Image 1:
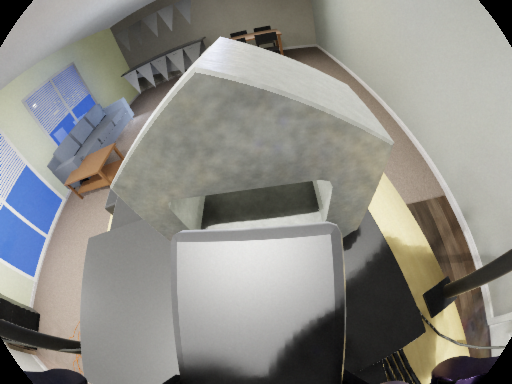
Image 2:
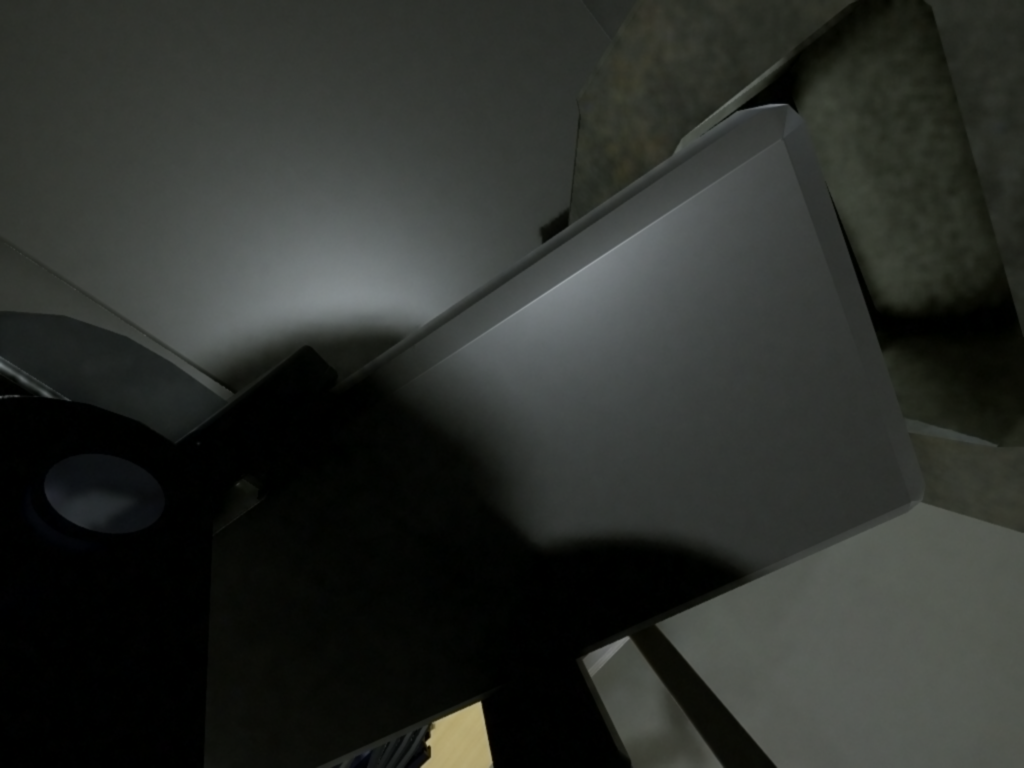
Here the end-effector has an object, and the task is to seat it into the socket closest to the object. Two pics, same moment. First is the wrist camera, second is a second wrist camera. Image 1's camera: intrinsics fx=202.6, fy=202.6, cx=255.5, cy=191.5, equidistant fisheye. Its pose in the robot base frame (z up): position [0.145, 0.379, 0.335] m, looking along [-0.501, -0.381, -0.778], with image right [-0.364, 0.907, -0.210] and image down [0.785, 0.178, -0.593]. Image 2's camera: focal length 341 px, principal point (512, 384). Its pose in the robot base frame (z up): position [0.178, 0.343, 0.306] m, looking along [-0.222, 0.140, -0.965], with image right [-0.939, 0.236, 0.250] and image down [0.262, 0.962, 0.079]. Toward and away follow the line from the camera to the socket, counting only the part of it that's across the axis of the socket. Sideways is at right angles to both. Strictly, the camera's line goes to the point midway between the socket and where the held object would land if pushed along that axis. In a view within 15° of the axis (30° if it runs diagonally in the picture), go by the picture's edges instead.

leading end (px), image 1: (256, 231)
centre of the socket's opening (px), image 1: (251, 215)
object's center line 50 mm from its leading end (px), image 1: (260, 344)
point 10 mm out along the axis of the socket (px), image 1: (252, 236)
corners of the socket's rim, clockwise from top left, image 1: (163, 201), (334, 178), (325, 224), (198, 238)
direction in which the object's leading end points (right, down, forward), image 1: [-0.04, -0.95, 0.31]
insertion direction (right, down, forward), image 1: [-0.02, -0.79, 0.61]
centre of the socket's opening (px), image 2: (827, 281)
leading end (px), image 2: (792, 313)
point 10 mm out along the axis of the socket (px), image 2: (789, 316)
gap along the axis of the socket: 6.7 mm
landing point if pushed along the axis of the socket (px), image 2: (817, 290)
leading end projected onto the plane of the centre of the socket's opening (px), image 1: (255, 217)
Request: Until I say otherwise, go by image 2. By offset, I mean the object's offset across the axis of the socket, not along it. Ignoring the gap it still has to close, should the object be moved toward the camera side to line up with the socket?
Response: Yes
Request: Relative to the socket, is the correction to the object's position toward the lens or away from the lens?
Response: Toward the lens
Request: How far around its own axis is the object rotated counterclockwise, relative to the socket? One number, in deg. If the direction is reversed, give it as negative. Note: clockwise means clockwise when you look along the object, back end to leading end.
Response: -1
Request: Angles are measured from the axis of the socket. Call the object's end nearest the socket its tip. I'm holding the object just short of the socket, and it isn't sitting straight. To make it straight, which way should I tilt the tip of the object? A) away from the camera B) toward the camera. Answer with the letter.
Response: A
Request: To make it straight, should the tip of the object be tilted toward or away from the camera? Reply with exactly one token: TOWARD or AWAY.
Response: AWAY
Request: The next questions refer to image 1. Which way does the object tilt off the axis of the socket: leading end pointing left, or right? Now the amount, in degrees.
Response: left, 1°
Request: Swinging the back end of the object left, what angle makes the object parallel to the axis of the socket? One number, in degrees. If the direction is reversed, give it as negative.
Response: 1
